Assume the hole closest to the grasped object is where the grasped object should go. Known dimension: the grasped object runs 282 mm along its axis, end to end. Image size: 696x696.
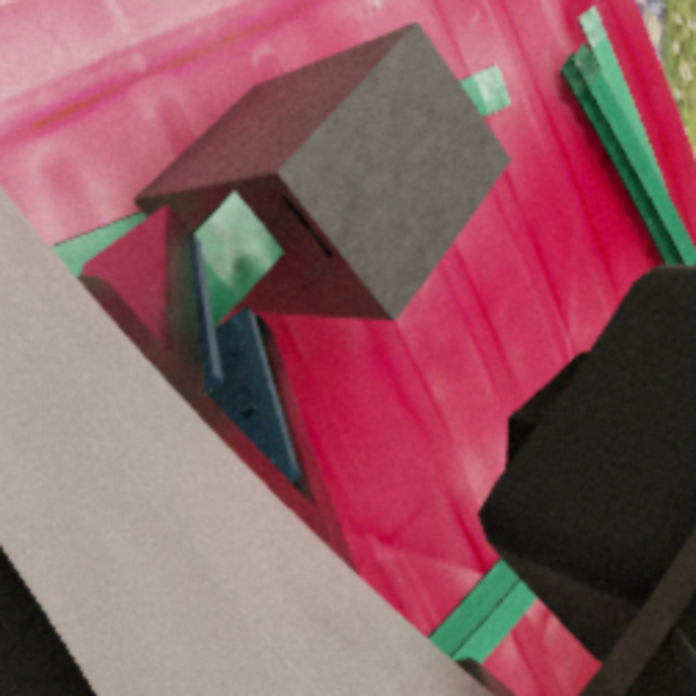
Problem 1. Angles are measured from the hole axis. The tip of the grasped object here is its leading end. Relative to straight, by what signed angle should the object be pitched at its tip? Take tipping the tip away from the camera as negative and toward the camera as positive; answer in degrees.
+4°
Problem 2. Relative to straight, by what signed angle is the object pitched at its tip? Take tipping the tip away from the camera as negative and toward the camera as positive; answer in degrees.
-4°
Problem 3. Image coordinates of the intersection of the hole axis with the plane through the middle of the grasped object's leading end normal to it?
(285, 253)
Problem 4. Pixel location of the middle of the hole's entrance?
(308, 227)
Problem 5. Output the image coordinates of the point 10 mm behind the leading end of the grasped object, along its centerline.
(226, 257)
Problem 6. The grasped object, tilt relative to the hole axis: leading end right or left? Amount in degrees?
Left, 1°
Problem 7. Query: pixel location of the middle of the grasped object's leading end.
(258, 222)
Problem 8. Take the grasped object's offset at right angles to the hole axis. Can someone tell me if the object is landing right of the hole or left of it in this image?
It's landing left of it.
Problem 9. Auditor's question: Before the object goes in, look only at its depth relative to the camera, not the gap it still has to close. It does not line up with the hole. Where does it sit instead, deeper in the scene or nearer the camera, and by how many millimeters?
Nearer the camera, 2.5 mm
